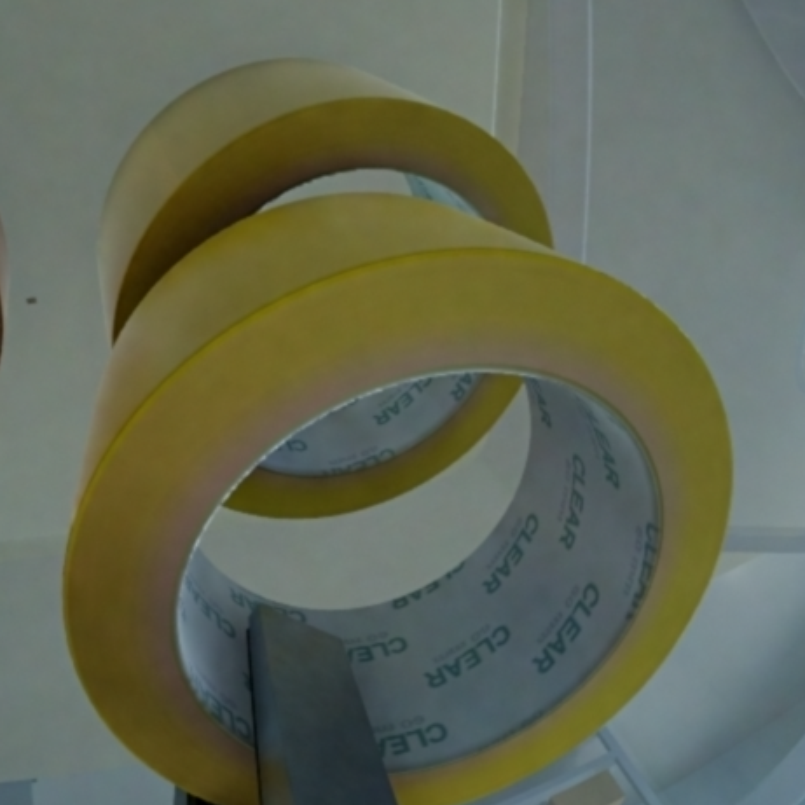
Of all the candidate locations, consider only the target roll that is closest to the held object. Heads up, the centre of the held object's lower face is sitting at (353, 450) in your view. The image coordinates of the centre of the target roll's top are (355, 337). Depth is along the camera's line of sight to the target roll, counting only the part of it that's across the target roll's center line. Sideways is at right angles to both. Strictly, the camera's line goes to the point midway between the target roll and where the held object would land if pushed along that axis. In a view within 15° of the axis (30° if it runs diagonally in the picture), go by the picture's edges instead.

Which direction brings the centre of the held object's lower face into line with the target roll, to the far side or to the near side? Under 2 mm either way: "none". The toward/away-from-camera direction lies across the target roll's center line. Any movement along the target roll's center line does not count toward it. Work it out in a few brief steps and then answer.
Leading end at (353, 450), target roll at (355, 337)
Gap along the axis ≈ 20.4 mm
Pushed straight on, it lands at (325, 402)
Its miss has a component of 37.9 px to the far side
Scale that way ≈ 3.19 px/mm
Offset = 37.9 / 3.19 = 11.9 mm
So: Near side
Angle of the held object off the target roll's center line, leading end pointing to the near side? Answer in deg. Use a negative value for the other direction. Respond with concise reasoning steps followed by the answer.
Leading end at (353, 450)
50 mm back along its center line: (419, 574)
If it were straight, that would be at (448, 605)
The difference has a component of 36.0 px to the near side
At about 3.1 px/mm, that's 36.0 / 3.1 = 11.6 mm
Its rear end leans asin(11.6 / 50) = 13° that way, so its leading end points to the far side
So: -13
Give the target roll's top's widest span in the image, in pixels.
473 px
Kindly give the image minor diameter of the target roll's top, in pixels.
389 px
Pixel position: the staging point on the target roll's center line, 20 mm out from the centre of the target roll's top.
(387, 379)
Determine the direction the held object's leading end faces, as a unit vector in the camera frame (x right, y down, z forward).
[-0.17, -0.23, 0.96]
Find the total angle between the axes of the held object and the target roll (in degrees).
13 degrees
